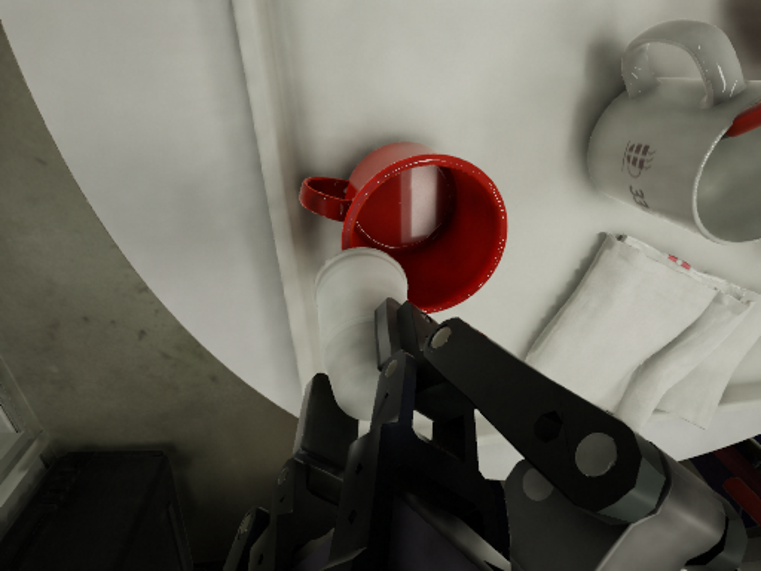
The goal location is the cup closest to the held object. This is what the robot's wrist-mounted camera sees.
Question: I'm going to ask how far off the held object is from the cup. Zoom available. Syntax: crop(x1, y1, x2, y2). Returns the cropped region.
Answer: crop(160, 40, 610, 490)
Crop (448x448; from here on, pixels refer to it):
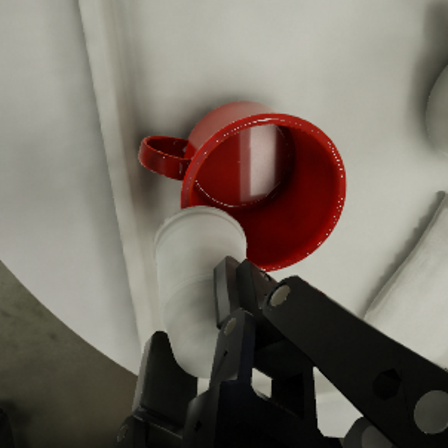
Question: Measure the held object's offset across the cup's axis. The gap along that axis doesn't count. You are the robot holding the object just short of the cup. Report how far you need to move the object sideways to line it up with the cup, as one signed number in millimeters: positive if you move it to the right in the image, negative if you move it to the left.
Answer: +40.0 mm
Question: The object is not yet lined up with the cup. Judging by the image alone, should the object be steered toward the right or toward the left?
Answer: Toward the right
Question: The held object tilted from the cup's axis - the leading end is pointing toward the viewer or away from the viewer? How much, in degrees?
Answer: toward, 4 degrees
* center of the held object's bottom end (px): [199, 247]
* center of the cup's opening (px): [266, 201]
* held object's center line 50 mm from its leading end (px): [209, 316]
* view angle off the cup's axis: 26 degrees
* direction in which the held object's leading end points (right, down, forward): [-0.12, -0.52, 0.84]
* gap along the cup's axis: 26.2 mm
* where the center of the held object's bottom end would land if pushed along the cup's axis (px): [196, 224]
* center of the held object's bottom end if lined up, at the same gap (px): [278, 222]
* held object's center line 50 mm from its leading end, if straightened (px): [209, 309]
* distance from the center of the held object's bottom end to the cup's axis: 40.0 mm
